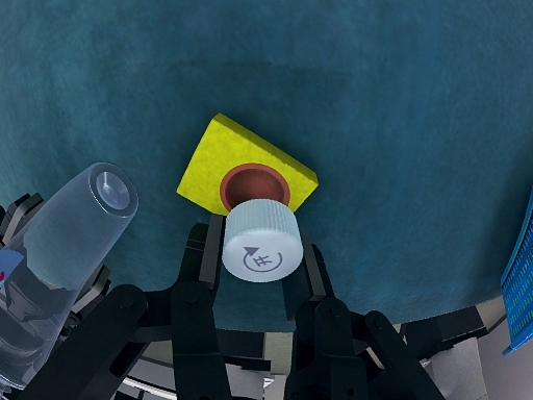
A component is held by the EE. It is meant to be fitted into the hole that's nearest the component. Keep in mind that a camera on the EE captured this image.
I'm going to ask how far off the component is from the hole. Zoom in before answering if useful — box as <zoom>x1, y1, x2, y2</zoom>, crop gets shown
<zoom>190, 130, 350, 290</zoom>
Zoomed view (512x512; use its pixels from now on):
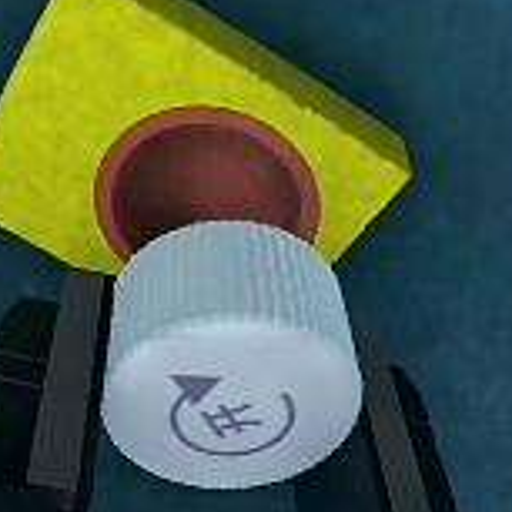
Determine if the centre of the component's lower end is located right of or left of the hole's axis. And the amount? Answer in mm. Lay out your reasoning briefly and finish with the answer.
Leading end at (225, 314), hole at (205, 210)
Gap along the axis ≈ 29.3 mm
Pushed straight in, it lands at (241, 200)
Its miss has a component of 33.6 px right
Scale that way ≈ 5.92 px/mm
Offset = 33.6 / 5.92 = 5.7 mm
=> Right, 5.7 mm
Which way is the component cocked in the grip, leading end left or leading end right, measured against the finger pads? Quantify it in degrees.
0 deg
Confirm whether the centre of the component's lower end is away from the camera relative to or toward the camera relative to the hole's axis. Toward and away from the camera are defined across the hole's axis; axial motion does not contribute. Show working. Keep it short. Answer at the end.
Leading end at (225, 314), hole at (205, 210)
Gap along the axis ≈ 29.3 mm
Pushed straight in, it lands at (241, 200)
Its miss has a component of 15.2 px toward the camera
Scale that way ≈ 4.99 px/mm
Offset = 15.2 / 4.99 = 3.0 mm
=> Toward
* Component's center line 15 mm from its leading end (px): (231, 396)
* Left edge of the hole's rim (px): (111, 193)
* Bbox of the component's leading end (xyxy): [108, 217, 341, 392]
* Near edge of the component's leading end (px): (244, 218)
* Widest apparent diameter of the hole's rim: 191 px
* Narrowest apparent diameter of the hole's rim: 160 px
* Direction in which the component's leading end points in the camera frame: [-0.06, -0.57, 0.82]
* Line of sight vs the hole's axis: 33 deg
